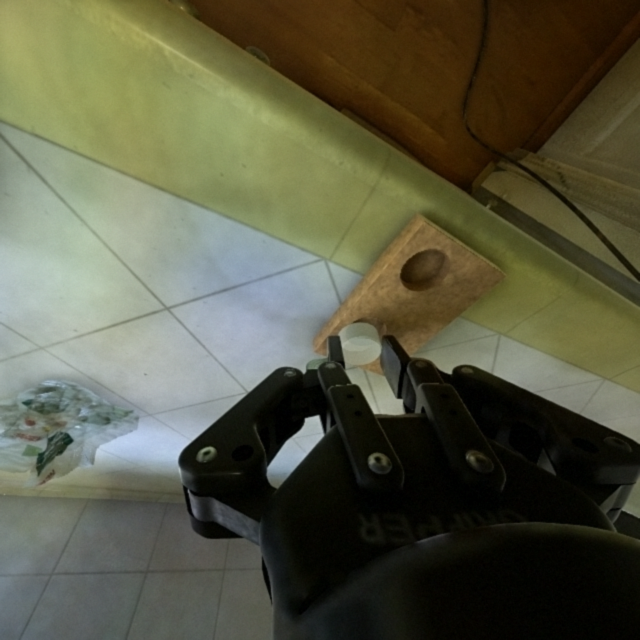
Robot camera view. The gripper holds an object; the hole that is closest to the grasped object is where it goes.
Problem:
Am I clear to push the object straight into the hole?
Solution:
Not yet. Move the object 0.0061 m to the right and 0.0030 m away from the viewer. Then push it straight in.
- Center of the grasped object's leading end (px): [357, 337]
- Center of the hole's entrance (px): [366, 332]
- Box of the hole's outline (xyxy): [345, 317, 386, 345]
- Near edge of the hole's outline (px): [363, 317]
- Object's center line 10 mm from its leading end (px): [359, 349]
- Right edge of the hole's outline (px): [386, 328]
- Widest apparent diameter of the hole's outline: 41 px
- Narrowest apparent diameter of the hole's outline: 28 px
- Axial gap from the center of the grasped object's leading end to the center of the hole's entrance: 0.0059 m
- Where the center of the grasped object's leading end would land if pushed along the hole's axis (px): [356, 331]
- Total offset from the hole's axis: 0.0068 m
